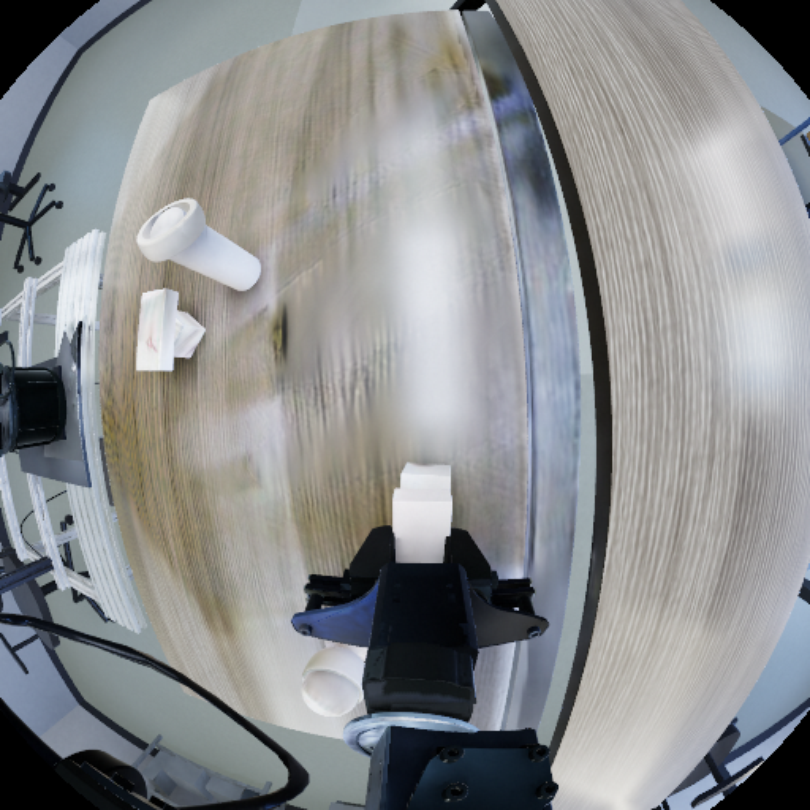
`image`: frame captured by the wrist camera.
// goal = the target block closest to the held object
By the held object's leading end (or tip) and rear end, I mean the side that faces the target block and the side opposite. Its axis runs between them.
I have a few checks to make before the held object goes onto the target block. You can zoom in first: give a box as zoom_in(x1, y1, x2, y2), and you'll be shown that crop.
zoom_in(340, 440, 500, 600)
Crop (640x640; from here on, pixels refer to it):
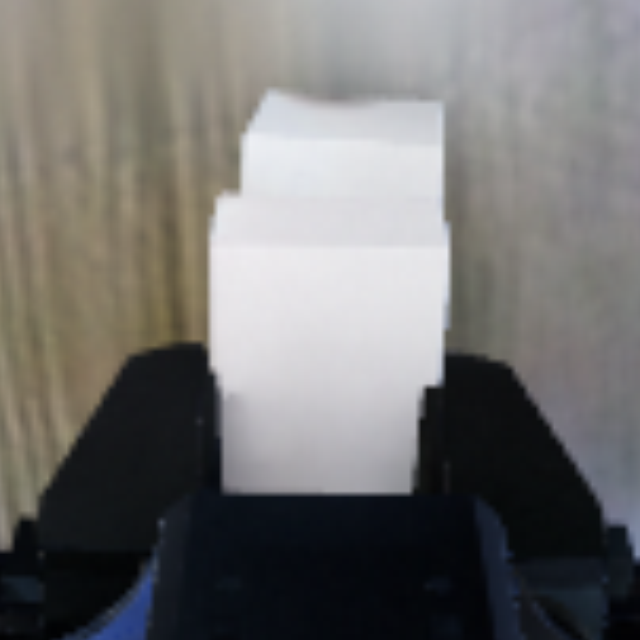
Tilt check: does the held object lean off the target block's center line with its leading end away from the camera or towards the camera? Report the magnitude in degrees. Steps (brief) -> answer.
If it were straight, the held object would be seen about 25° from end-on
It's seen about 33° from end-on
Its rear end leans 33 - 25 = 8° away from the camera, so its leading end points towards the camera
=> Towards, 8 degrees
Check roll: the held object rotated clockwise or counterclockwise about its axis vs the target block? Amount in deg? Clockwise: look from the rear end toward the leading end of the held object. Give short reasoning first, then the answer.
Across its leading end, its midline runs from (218, 380) to (427, 383)
Matched to the target block, that would run from (218, 377) to (427, 386)
So it's rolled about 2° counterclockwise
=> Counterclockwise, 2 degrees
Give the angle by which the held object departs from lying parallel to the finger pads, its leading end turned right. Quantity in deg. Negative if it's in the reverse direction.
0
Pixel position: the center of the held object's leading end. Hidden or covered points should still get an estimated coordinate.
(323, 382)
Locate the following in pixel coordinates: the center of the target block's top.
(333, 328)
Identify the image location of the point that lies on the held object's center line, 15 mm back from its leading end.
(323, 445)
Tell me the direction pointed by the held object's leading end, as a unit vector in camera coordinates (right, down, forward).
[0.04, -0.21, 0.98]
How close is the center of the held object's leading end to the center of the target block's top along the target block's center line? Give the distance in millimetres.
Hard to tell from this far: roughly 6 to 28 mm. A closer look would settle it.
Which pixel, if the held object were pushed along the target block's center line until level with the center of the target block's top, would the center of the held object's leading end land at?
(332, 329)
